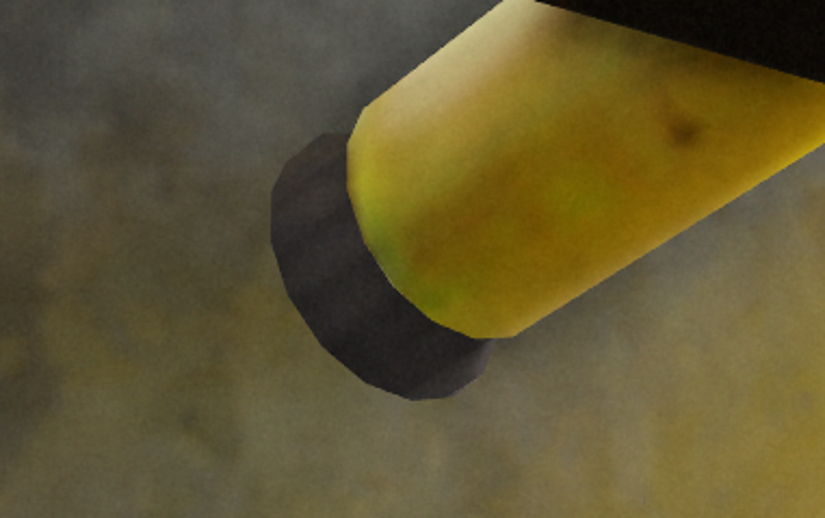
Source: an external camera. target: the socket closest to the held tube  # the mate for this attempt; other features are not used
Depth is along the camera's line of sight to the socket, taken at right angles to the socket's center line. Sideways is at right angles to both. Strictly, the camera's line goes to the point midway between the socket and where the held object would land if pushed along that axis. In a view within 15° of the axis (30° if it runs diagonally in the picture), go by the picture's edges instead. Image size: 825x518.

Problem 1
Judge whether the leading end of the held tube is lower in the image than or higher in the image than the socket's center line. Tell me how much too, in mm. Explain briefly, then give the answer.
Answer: Leading end at x=446, y=218, socket at x=388, y=265
Gap along the axis ≈ 6.3 mm
Pushed straight in, it lands at x=386, y=260
Its miss has a component of 5.0 px toward the top of the picture
Scale that way ≈ 15.28 px/mm
Offset = 5.0 / 15.28 = 0.3 mm
Answer: Higher, 0.3 mm
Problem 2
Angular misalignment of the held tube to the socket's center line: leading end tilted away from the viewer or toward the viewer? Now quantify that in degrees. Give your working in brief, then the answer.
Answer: If it were straight, the held tube would be seen about 50° from end-on
It's seen about 51° from end-on
Its tail end leans 51 - 50 = 1° away from the viewer, so its leading end points toward the viewer
Answer: Toward, 1°
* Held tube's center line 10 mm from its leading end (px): x=552, y=144
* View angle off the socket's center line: 48°
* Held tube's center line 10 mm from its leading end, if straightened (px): x=550, y=145
